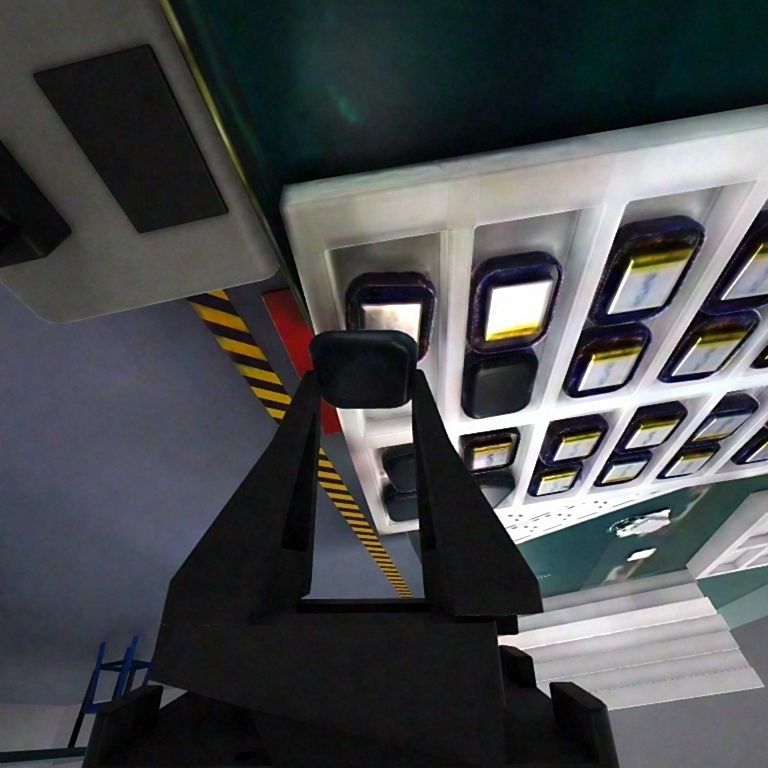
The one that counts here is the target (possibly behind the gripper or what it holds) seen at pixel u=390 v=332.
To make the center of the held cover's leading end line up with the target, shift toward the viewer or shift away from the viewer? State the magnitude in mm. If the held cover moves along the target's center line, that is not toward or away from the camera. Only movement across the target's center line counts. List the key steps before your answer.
Leading end at [365, 372], target at [390, 332]
Gap along the axis ≈ 26.1 mm
Pushed straight on, it lands at [360, 330]
Its miss has a component of 6.7 px toward the viewer
Scale that way ≈ 1.83 px/mm
Offset = 6.7 / 1.83 = 3.7 mm
Answer: 3.7 mm away
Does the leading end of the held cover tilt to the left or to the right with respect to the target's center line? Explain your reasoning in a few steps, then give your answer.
Leading end at [365, 372]
10 mm back along its center line: [364, 393]
If it were straight, that would be at [367, 391]
The difference has a component of 3.3 px to the left
At about 2.75 px/mm, that's 3.3 / 2.75 = 1.2 mm
Its back end leans asin(1.2 / 10) = 7° that way, so its leading end points to the right
Answer: right
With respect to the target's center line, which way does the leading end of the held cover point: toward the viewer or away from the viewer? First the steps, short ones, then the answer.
Leading end at [365, 372]
10 mm back along its center line: [364, 393]
If it were straight, that would be at [367, 391]
The difference has a component of 2.3 px away from the viewer
At about 1.86 px/mm, that's 2.3 / 1.86 = 1.2 mm
Its back end leans asin(1.2 / 10) = 7° that way, so its leading end points toward the viewer
Answer: toward
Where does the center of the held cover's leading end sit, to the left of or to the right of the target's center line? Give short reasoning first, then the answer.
Leading end at [365, 372], target at [390, 332]
Gap along the axis ≈ 26.1 mm
Pushed straight on, it lands at [360, 330]
Its miss has a component of 29.1 px to the left
Scale that way ≈ 2.31 px/mm
Offset = 29.1 / 2.31 = 12.6 mm
Answer: left
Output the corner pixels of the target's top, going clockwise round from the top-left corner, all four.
[358, 305], [423, 301], [418, 355], [361, 359]
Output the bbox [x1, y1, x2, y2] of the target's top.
[358, 301, 423, 359]
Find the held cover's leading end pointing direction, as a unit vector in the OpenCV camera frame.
[0.00, -0.81, 0.59]
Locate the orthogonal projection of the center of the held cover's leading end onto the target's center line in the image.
[398, 374]
